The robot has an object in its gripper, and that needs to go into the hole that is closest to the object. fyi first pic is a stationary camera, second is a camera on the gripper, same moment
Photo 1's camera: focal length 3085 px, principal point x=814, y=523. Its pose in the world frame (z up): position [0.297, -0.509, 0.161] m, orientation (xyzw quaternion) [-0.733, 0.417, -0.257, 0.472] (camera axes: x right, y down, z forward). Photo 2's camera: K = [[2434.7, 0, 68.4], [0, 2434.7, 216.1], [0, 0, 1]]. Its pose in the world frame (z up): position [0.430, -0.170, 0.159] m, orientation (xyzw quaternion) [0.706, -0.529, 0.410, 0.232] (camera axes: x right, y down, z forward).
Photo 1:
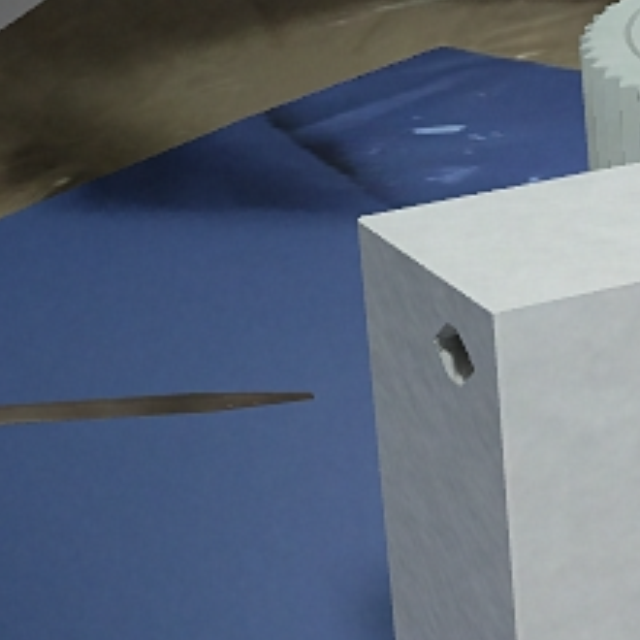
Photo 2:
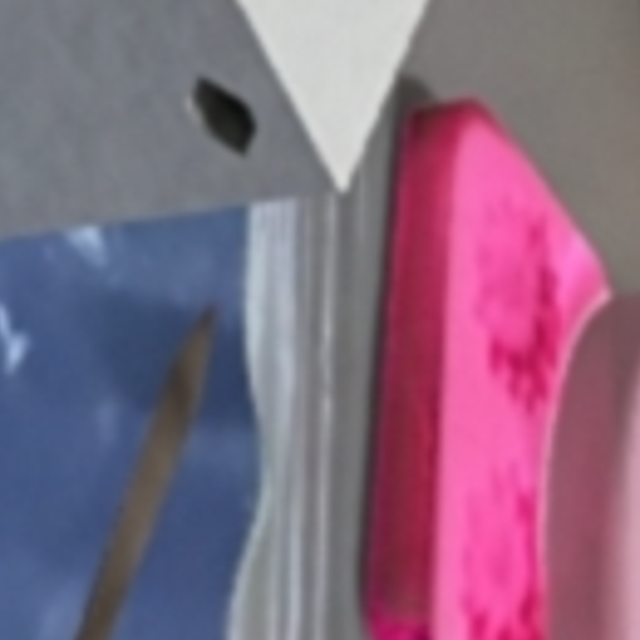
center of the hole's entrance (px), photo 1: x=454, y=354
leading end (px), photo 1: x=312, y=395
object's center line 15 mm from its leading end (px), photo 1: x=149, y=406
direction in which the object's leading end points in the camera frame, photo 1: [0.89, -0.08, 0.45]
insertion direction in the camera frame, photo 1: [0.86, -0.23, 0.45]
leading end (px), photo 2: x=213, y=307
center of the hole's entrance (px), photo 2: x=222, y=117
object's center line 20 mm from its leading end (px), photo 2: x=155, y=469
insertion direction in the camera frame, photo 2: [0.36, -0.67, 0.66]
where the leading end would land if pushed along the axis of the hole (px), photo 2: x=275, y=174
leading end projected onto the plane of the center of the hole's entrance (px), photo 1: x=483, y=357
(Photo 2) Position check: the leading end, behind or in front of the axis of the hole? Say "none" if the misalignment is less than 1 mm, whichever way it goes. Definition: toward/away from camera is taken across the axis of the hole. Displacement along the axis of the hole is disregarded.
behind
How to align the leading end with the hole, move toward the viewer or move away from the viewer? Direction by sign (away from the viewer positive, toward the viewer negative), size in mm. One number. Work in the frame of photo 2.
-4
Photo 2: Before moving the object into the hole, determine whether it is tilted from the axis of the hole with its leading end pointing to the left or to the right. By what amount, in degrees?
left, 3 degrees
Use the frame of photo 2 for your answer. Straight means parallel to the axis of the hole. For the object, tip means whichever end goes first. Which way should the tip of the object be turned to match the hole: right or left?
Right
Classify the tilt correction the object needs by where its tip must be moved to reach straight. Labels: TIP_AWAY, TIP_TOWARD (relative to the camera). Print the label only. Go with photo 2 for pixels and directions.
TIP_TOWARD
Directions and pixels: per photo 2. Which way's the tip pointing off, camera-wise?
Away from the camera.
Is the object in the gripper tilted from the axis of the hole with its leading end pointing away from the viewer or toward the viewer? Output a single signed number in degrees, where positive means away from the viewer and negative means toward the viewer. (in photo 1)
0
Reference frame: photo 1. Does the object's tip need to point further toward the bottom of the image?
No
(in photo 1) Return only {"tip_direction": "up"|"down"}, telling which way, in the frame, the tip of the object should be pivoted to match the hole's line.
{"tip_direction": "up"}
